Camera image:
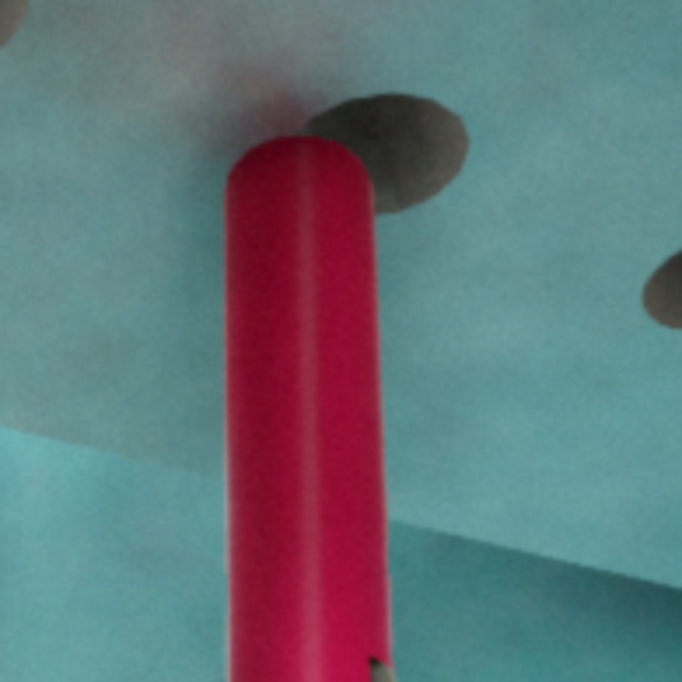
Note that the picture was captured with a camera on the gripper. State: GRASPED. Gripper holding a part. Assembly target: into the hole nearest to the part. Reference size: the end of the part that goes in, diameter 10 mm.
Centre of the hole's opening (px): [375, 158]
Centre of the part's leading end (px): [297, 180]
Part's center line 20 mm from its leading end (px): [304, 439]
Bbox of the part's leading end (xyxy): [223, 131, 371, 226]
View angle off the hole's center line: 52.2 degrees
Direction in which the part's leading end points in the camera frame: [-0.02, -0.92, 0.40]
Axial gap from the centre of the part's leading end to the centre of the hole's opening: 2 mm
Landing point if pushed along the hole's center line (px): [293, 152]

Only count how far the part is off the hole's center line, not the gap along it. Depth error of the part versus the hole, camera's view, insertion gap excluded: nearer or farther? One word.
nearer

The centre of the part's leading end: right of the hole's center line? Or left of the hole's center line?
Left

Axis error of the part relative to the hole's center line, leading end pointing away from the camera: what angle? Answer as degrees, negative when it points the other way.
1.1

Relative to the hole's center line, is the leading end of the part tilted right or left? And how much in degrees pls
6.1 degrees right

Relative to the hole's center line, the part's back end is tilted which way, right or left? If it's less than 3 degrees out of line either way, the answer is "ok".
Left
